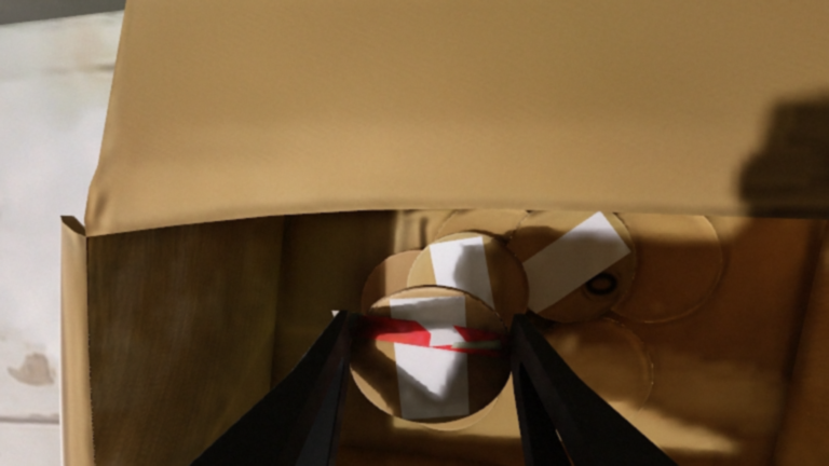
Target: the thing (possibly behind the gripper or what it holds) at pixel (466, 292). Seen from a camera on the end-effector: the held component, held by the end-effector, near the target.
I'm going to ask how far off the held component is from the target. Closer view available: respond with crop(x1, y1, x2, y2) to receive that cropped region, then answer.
crop(250, 156, 560, 466)
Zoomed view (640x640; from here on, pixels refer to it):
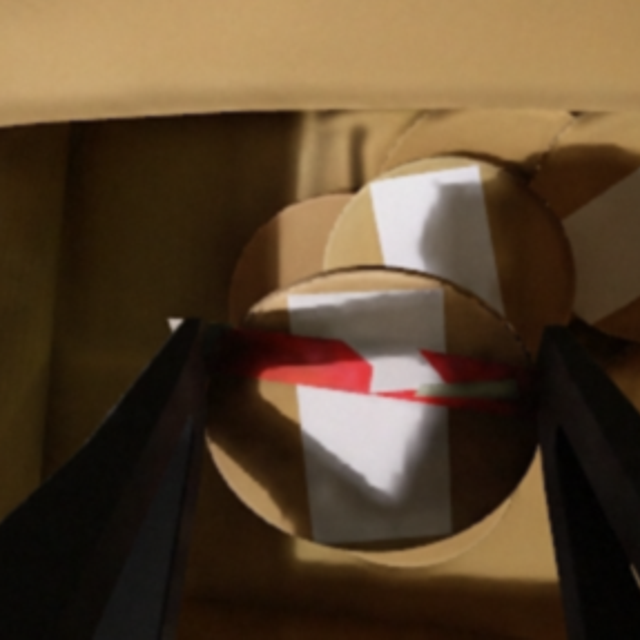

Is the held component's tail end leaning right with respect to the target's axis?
yes

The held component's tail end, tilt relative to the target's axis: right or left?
right

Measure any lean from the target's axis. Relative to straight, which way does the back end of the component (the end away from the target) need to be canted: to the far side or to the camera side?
Camera side

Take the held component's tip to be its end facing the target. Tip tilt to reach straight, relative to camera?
12.8° away from the camera.

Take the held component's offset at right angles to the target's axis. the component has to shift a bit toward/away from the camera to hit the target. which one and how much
toward, 11.3 mm

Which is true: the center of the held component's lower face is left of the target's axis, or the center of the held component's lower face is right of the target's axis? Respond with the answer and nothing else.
left

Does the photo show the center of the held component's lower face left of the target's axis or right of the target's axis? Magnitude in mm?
left, 11.8 mm
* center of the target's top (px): (446, 281)
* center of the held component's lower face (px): (372, 415)
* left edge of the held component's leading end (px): (205, 406)
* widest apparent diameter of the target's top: 256 px
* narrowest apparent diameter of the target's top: 245 px
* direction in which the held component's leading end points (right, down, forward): [0.03, -0.34, 0.94]
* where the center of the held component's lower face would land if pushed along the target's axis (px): (389, 325)
